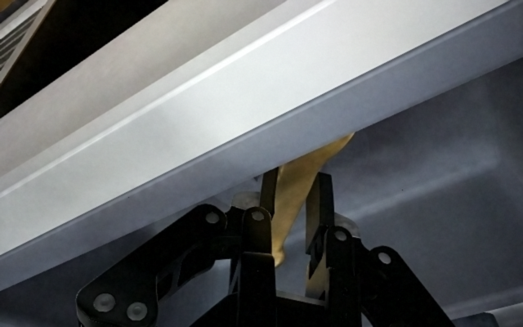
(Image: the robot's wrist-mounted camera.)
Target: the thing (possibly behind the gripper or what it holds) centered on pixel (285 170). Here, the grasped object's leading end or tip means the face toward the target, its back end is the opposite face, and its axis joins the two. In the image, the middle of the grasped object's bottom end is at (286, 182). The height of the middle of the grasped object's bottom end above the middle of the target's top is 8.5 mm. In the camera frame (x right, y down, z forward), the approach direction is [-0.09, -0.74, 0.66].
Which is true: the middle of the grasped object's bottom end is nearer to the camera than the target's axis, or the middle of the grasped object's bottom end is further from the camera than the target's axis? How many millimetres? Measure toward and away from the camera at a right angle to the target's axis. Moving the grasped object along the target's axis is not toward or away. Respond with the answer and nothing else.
Further, 0.3 mm
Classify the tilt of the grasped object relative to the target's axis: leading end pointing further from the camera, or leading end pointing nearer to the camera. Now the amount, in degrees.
Further, 2°
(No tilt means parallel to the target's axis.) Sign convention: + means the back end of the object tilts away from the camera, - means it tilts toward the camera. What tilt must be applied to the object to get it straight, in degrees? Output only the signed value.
+2
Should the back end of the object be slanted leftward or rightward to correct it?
It should be slanted leftward.
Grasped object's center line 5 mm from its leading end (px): (288, 189)
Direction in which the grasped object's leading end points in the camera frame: [-0.16, -0.70, 0.70]
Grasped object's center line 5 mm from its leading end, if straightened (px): (287, 190)
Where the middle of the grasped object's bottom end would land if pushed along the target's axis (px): (284, 171)
